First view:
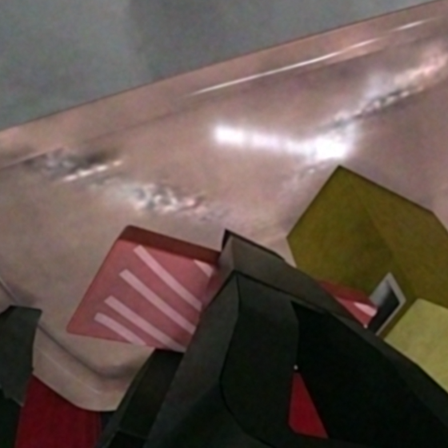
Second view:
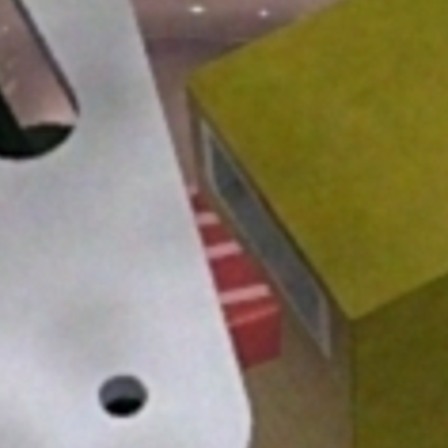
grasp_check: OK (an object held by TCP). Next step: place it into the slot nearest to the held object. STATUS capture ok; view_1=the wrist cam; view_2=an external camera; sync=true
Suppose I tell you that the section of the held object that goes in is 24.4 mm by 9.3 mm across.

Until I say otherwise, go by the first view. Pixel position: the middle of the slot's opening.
[368, 321]
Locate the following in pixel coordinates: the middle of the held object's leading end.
[350, 332]
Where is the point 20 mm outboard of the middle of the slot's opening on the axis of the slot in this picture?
[317, 304]
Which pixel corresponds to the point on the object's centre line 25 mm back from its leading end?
[287, 318]
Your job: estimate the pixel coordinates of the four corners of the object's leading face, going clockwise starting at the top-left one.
[364, 291], [379, 307], [336, 374], [323, 355]
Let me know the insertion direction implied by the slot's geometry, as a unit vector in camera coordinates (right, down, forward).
[0.76, 0.39, 0.52]
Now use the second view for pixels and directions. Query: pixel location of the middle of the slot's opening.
[264, 237]
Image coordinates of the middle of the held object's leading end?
[236, 265]
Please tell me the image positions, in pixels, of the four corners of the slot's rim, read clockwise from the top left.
[208, 131], [318, 291], [321, 344], [214, 187]
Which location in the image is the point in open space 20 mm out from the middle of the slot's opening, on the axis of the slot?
[117, 310]
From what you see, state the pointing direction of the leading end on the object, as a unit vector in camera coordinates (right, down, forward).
[0.90, -0.35, 0.24]
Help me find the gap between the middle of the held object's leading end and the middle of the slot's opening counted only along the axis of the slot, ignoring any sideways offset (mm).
6
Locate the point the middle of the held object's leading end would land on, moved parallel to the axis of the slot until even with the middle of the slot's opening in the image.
[278, 245]
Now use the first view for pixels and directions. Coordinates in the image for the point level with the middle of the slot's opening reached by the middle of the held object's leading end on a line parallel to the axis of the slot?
[364, 336]
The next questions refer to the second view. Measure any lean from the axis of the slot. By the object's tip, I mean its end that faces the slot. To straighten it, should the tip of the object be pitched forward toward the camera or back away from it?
The tip should be pitched forward toward the camera.
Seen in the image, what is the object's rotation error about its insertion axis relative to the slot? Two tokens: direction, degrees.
anticlockwise 9.4
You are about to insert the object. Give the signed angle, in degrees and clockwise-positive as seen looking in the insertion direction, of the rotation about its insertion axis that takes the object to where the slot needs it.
+9.4°
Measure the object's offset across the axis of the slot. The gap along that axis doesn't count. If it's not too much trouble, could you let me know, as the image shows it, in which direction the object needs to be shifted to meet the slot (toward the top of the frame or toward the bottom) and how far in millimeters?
Toward the top of the frame, 2 mm
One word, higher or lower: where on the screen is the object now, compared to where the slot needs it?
lower
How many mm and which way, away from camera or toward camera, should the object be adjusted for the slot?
4 mm away from the camera.
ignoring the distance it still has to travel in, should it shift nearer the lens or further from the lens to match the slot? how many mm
further from the lens, 4 mm
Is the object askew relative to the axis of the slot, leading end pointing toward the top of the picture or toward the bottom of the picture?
down
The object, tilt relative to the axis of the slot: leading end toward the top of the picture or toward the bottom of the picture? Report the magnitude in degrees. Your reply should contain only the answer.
5.7° down
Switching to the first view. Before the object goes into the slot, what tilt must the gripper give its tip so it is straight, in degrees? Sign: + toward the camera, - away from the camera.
+7.8°
